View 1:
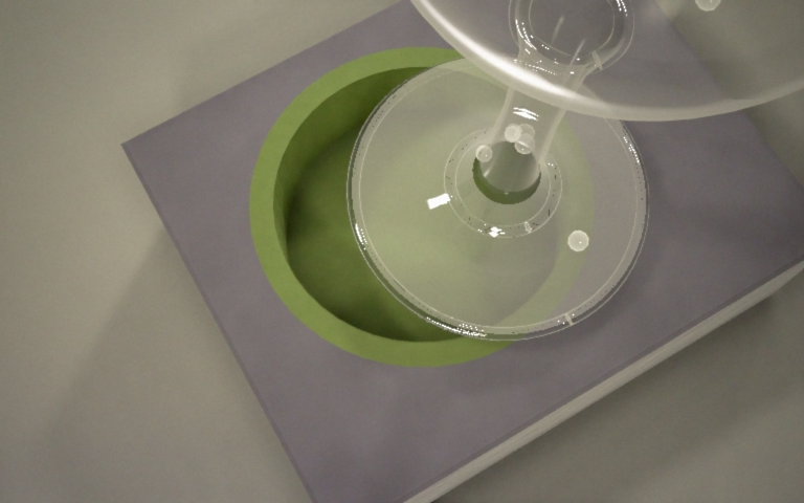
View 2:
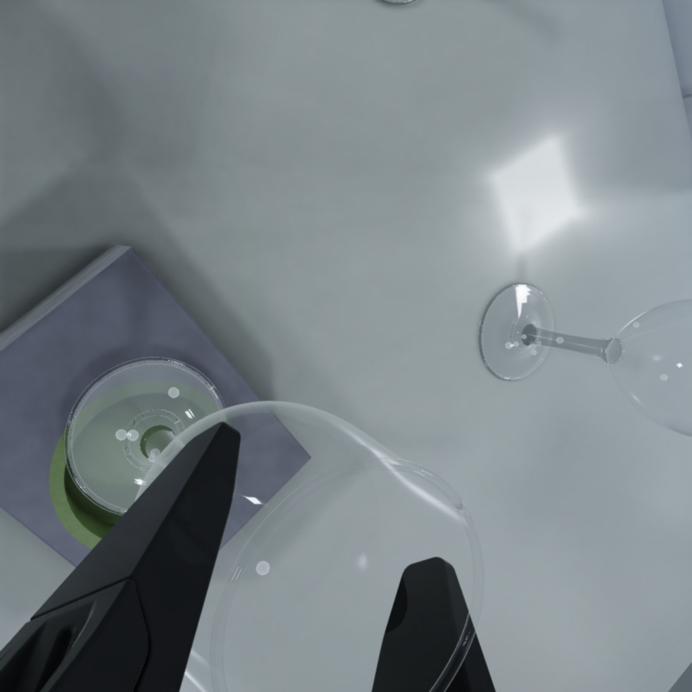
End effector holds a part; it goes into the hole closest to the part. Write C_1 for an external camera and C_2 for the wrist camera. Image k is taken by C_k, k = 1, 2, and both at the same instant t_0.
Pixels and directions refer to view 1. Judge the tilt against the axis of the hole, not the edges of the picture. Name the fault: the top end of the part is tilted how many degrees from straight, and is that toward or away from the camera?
3 degrees toward the camera

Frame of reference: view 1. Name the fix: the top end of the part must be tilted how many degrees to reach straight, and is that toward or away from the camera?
3 degrees away from the camera

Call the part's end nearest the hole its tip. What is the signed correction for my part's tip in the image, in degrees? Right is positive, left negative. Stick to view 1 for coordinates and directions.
3°

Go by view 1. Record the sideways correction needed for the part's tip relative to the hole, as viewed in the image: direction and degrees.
Right, 3°

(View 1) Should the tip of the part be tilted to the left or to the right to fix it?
The tip should be tilted to the right.

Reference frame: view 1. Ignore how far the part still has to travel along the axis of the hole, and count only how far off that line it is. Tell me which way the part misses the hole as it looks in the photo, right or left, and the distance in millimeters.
Right, 14 millimeters

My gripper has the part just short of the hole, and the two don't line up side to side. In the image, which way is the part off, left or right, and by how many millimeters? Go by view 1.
Right, 14 mm
